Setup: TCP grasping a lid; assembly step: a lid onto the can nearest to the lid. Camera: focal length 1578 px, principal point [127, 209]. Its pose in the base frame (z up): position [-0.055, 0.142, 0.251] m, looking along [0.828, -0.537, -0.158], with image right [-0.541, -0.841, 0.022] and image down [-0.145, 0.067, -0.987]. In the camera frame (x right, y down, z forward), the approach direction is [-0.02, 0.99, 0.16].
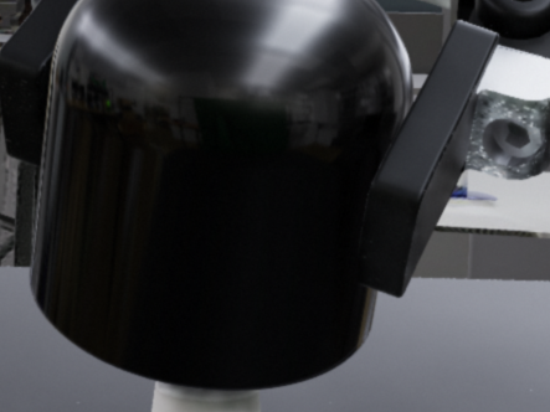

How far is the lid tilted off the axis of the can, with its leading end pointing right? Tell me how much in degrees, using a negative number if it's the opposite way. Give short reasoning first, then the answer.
Leading end at [201, 287]
30 mm back along its center line: [226, 115]
If it were straight, that would be at [207, 94]
The difference has a component of 20.1 px right
At about 6.73 px/mm, that's 20.1 / 6.73 = 3.0 mm
Its back end leans asin(3.0 / 30) = 6° that way, so its leading end points left
Answer: -6

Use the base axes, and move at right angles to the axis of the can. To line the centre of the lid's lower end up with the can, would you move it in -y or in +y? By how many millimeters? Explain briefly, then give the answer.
Move right ≈ 1.3 mm, along [-0.59, -0.81, 0.00]
Move away from the camera ≈ -9.6 mm, along [0.81, -0.59, 0.00]
y: 1.3 × -0.81 + -9.6 × -0.59 = 4.6 mm
Answer: +y, 4.6 mm

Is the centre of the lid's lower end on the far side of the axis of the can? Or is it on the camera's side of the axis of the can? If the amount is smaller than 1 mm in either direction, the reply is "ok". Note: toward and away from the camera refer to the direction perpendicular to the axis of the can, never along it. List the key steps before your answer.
Leading end at [201, 287], can at [207, 379]
Gap along the axis ≈ 12.0 mm
Pushed straight on, it lands at [199, 362]
Its miss has a component of 16.1 px away from the camera
Scale that way ≈ 1.68 px/mm
Offset = 16.1 / 1.68 = 9.6 mm
Answer: far side

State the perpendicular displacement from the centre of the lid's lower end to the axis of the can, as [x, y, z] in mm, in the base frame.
[-8.5, 4.5, 0.0]

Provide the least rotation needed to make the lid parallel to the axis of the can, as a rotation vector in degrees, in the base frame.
[7, 20, 0]

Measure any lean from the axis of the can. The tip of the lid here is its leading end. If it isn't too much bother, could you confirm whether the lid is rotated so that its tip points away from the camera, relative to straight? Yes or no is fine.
Yes

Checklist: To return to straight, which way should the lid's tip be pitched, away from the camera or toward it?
The tip should be pitched 21° toward the camera.

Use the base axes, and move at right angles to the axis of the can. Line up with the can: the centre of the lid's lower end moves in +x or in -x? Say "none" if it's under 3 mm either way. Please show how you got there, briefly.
Move right ≈ 1.3 mm, along [-0.59, -0.81, 0.00]
Move away from the camera ≈ -9.6 mm, along [0.81, -0.59, 0.00]
x: 1.3 × -0.59 + -9.6 × 0.81 = -8.5 mm
Answer: -x

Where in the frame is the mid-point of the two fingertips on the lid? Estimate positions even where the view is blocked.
[184, 199]

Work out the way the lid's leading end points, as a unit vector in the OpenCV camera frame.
[-0.10, 0.86, 0.50]

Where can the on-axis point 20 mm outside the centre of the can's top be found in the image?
[211, 248]

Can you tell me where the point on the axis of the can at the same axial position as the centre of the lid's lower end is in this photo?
[209, 301]
